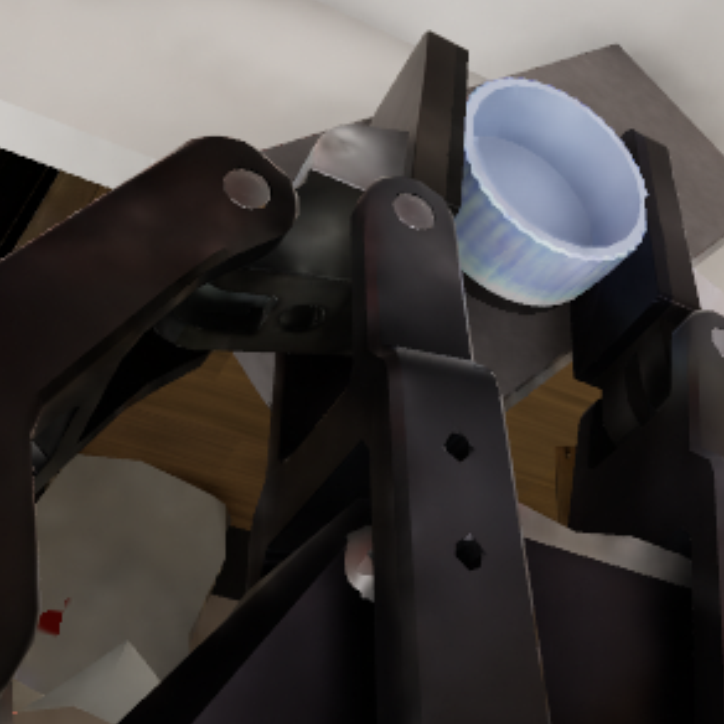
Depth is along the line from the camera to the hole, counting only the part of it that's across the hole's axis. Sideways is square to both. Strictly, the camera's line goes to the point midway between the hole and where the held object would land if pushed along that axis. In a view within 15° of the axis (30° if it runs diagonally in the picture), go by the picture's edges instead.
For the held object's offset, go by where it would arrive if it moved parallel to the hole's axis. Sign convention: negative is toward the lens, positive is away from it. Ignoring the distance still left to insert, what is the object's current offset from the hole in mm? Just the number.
-13.9
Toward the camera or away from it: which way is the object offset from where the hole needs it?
Toward
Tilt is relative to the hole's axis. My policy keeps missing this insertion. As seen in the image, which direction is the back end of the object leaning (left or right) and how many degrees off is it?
Right, 2.4 degrees
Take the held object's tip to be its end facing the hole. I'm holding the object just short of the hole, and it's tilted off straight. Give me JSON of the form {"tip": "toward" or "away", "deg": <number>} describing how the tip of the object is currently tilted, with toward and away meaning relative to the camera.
{"tip": "away", "deg": 1.6}
